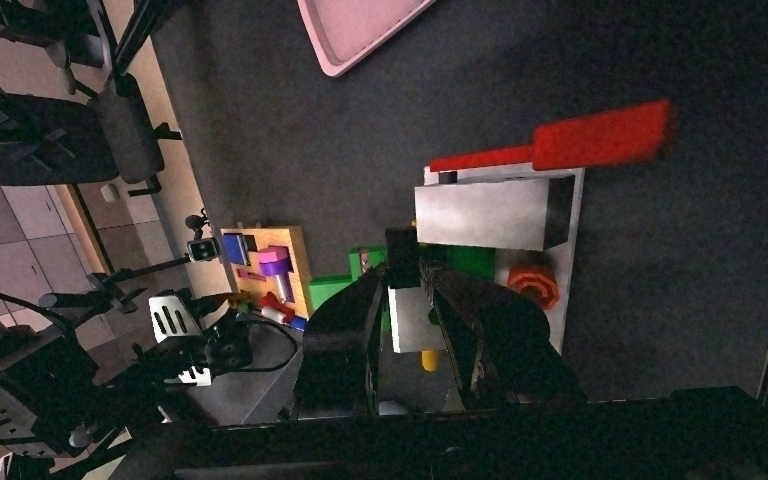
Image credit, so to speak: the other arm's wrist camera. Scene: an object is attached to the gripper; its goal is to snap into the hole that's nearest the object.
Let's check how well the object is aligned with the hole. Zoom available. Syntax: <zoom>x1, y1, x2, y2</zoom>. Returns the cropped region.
<zoom>190, 240, 290, 340</zoom>
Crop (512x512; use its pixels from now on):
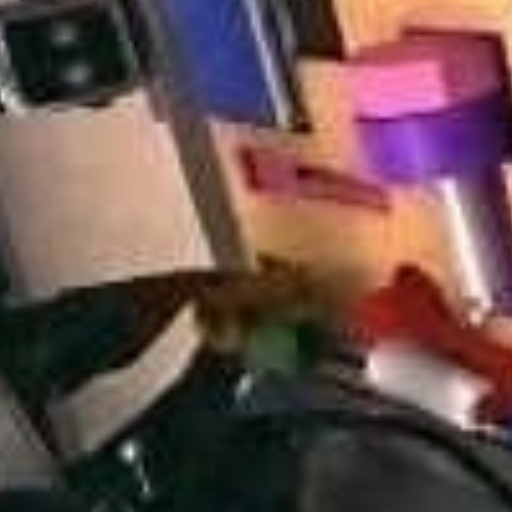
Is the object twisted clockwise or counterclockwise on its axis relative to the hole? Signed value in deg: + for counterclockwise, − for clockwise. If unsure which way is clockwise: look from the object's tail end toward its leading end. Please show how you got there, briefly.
Across its leading end, its midline runs from (279, 274) to (283, 290)
Matched to the hole, that would run from (279, 273) to (284, 290)
So it's rolled about 2° clockwise
Answer: -2
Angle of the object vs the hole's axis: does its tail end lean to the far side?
no
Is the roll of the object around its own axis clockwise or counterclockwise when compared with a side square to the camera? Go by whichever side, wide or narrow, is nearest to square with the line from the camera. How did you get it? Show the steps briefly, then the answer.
Across its leading end, its midline runs from (279, 274) to (283, 290)
Square to the camera, that would run from (277, 274) to (286, 289)
So it's rolled about 24° clockwise
Answer: clockwise
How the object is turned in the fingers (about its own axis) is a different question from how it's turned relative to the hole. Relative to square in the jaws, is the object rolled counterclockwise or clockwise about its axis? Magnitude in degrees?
clockwise, 1 degree
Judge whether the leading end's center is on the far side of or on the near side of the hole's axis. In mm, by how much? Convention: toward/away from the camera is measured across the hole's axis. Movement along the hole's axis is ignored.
Hard to tell from this view: somewhere between 19.0 mm to the near side and 1.0 mm to the far side. I'd look again from closer, or from another side.
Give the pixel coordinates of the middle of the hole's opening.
(282, 270)
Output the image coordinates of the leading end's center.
(281, 282)
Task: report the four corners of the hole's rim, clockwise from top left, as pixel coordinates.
(254, 252), (305, 266), (312, 288), (260, 273)
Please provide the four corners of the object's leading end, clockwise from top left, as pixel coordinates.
(248, 268), (311, 279), (315, 295), (252, 284)
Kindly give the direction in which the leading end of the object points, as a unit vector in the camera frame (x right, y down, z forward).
[0.39, -0.27, 0.88]
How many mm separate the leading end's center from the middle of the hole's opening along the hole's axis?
4.0 mm
